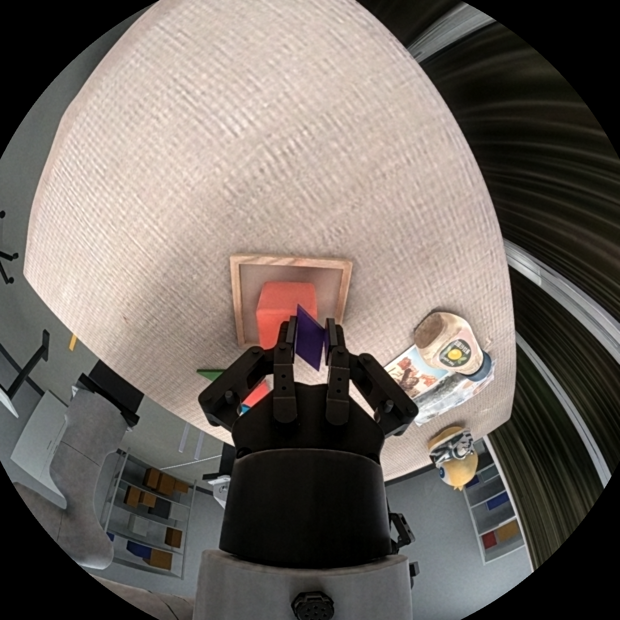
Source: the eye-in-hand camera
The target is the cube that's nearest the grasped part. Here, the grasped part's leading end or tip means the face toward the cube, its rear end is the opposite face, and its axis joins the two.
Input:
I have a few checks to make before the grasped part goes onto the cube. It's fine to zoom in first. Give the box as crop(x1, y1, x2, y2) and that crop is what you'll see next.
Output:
crop(210, 240, 380, 410)
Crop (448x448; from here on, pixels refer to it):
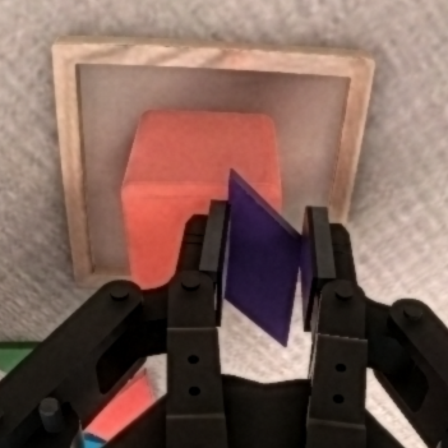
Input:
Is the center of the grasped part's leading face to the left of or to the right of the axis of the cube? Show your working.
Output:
Leading end at (261, 261), cube at (202, 250)
Gap along the axis ≈ 2.1 mm
Pushed straight on, it lands at (261, 258)
Its miss has a component of 59.1 px right
Scale that way ≈ 2.86 px/mm
Offset = 59.1 / 2.86 = 20.7 mm
Answer: Right
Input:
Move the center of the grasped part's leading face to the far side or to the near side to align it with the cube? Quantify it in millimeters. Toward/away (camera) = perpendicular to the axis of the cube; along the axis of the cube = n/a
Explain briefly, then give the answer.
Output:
Leading end at (261, 261), cube at (202, 250)
Gap along the axis ≈ 2.1 mm
Pushed straight on, it lands at (261, 258)
Its miss has a component of 7.4 px to the far side
Scale that way ≈ 2.2 px/mm
Offset = 7.4 / 2.2 = 3.4 mm
Answer: Near side, 3.4 mm
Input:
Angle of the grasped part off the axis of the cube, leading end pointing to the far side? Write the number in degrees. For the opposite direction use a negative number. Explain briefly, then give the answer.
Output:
If it were straight, the grasped part would be seen about 41° from end-on
It's seen about 41° from end-on
Its rear end leans 41 - 41 = 0°
Answer: 0
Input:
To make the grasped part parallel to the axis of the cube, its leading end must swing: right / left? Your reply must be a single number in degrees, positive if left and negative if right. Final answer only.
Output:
3
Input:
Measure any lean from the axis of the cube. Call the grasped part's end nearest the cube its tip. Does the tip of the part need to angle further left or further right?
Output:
Further left
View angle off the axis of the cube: 39°
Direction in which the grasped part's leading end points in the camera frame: [0.01, -0.55, 0.83]
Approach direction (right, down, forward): [-0.04, -0.55, 0.83]
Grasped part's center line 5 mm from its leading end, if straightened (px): (261, 271)
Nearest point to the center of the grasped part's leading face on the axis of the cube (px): (201, 254)
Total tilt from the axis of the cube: 3°
